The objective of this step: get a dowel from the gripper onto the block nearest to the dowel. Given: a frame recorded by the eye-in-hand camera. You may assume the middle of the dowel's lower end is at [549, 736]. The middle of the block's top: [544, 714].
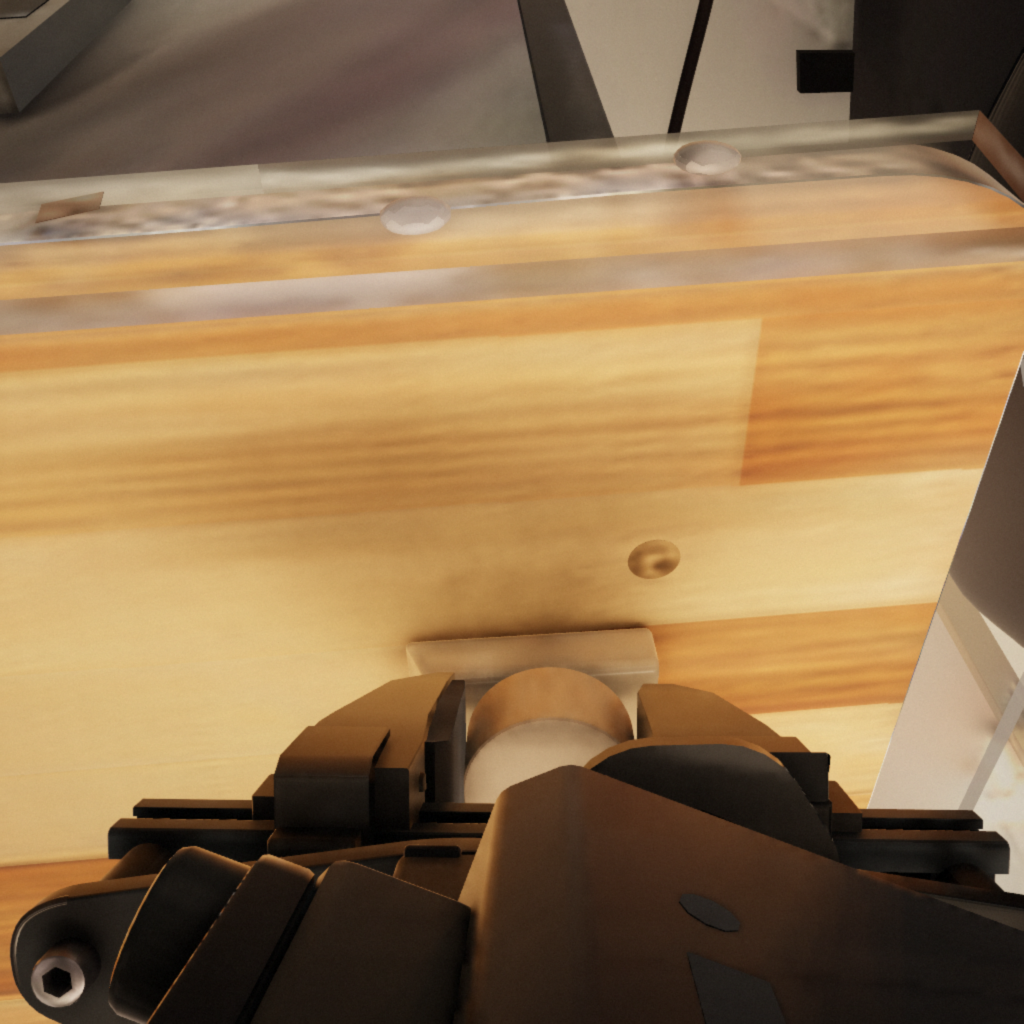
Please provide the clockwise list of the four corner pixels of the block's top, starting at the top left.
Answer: [425, 683], [661, 668], [652, 743], [434, 758]
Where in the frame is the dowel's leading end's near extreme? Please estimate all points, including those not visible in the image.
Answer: [543, 665]
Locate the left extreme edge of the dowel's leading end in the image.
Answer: [468, 743]
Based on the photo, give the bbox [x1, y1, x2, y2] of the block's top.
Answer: [425, 668, 661, 758]
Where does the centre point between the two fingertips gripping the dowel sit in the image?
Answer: [551, 737]
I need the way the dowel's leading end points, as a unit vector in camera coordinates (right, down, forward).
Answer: [0.02, -0.38, 0.92]
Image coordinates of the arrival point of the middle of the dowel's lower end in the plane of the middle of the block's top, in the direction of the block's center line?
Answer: [544, 688]
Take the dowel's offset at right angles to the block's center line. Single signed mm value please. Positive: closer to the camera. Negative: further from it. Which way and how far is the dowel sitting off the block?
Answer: 7.3
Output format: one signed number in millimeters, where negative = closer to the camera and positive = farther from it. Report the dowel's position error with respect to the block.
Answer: -7.3
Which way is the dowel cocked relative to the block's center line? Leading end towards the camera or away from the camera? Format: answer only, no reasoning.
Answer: away
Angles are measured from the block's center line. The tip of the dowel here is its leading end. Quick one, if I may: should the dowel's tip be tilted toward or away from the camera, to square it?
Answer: Toward
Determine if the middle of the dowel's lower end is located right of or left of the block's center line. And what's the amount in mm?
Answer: right, 0.6 mm
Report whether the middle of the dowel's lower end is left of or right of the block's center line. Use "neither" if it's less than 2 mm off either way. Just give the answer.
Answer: neither
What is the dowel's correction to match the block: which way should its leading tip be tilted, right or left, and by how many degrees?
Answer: Left, 3 degrees
